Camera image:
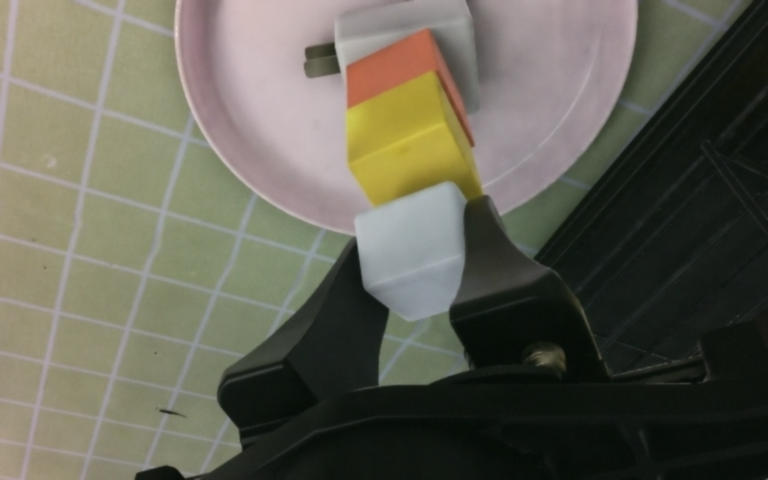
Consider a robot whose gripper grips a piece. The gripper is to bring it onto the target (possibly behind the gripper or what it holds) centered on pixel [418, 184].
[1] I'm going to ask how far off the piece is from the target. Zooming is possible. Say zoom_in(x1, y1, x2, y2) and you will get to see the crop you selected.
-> zoom_in(250, 50, 540, 340)
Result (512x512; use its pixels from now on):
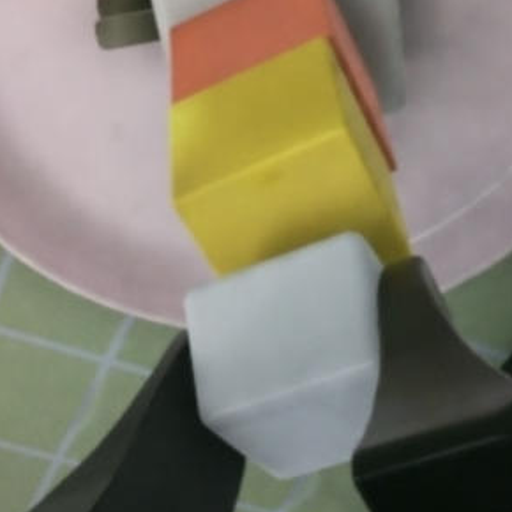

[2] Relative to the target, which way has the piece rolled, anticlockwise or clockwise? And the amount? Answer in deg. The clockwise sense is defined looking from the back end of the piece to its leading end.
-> Anticlockwise, 1°

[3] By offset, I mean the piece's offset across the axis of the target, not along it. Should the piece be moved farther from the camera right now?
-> No

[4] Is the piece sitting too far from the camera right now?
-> Yes

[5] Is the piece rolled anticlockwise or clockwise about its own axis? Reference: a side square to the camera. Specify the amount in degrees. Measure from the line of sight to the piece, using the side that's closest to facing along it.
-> Anticlockwise, 16°

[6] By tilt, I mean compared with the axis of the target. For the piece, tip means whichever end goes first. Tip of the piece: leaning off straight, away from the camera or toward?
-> Toward

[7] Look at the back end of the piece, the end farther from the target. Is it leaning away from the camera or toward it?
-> Away
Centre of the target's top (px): [296, 237]
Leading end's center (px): [302, 295]
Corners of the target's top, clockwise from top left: [168, 204], [348, 125], [418, 268], [251, 335]
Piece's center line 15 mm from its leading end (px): [316, 370]
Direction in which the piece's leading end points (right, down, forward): [-0.14, -0.87, 0.47]
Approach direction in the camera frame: [-0.05, -0.65, 0.76]
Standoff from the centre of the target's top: 9 mm
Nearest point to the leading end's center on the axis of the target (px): [301, 268]
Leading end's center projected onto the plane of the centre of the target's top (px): [297, 263]
